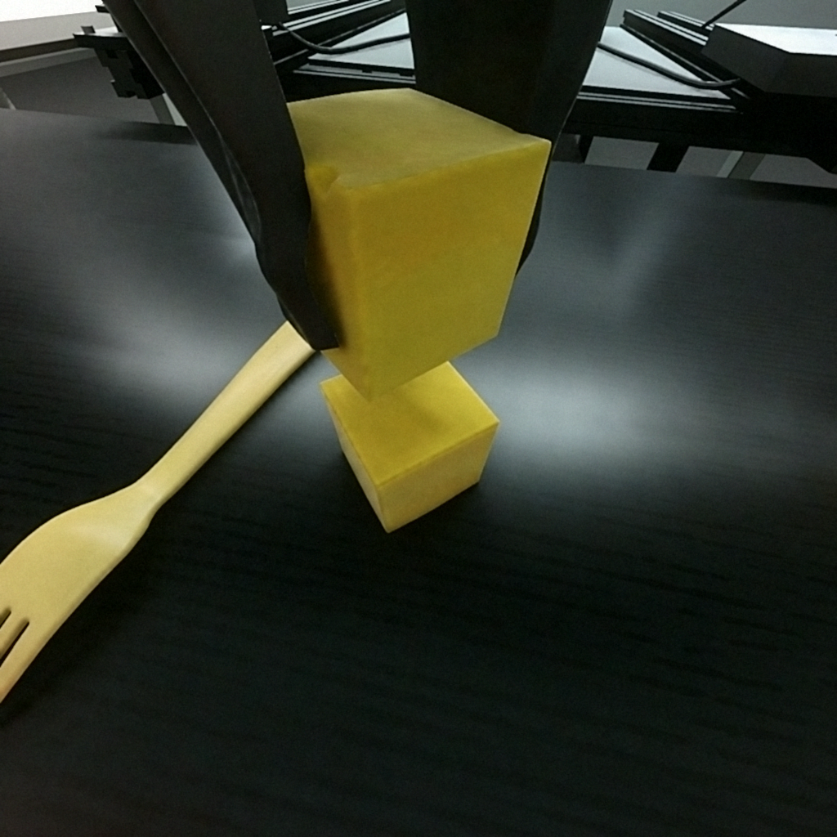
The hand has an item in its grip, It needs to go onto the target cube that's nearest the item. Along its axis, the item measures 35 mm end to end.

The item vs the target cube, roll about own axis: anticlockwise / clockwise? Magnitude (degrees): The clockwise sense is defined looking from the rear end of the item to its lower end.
8 deg anticlockwise
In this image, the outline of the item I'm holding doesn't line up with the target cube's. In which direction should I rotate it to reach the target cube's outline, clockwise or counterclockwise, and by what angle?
Clockwise, 8°.
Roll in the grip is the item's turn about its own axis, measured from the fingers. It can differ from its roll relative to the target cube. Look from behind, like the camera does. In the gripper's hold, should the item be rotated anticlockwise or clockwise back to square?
It should be rotated clockwise by 8 degrees.
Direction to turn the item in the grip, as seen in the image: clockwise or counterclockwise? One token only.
clockwise
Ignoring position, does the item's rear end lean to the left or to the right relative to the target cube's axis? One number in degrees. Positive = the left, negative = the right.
-1
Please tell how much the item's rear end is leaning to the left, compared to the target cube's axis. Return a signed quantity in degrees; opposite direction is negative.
-1
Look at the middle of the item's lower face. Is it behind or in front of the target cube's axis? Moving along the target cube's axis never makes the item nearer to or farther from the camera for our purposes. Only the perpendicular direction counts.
behind
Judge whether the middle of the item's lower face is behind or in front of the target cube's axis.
behind
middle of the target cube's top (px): [406, 399]
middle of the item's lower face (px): [390, 325]
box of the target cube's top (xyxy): [317, 338, 503, 486]
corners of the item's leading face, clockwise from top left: [285, 314], [407, 269], [498, 336], [365, 407]
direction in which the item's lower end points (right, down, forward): [-0.04, 0.60, 0.80]
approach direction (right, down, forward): [-0.02, 0.59, 0.81]
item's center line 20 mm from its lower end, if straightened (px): [385, 231]
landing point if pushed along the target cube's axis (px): [393, 377]
